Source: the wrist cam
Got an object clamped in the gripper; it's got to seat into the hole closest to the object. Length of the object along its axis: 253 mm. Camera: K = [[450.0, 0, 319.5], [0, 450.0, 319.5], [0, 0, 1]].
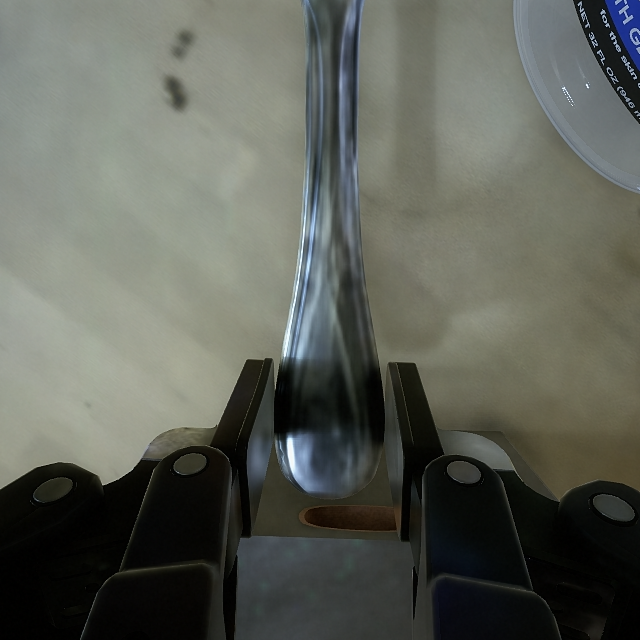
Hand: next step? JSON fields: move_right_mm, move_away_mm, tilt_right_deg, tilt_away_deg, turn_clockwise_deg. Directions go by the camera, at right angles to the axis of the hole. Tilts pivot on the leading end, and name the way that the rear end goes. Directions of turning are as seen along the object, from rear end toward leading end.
{"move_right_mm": 9.8, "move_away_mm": 2.0, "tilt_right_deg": -1, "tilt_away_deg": -3, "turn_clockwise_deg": 0}
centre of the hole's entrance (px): (364, 517)
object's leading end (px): (327, 497)
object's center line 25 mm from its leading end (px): (329, 404)
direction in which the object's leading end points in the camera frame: [-0.01, 0.99, 0.13]
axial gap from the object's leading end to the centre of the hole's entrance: 6.6 mm
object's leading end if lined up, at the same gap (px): (365, 494)
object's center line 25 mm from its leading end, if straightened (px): (327, 406)
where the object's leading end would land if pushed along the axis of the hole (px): (327, 521)
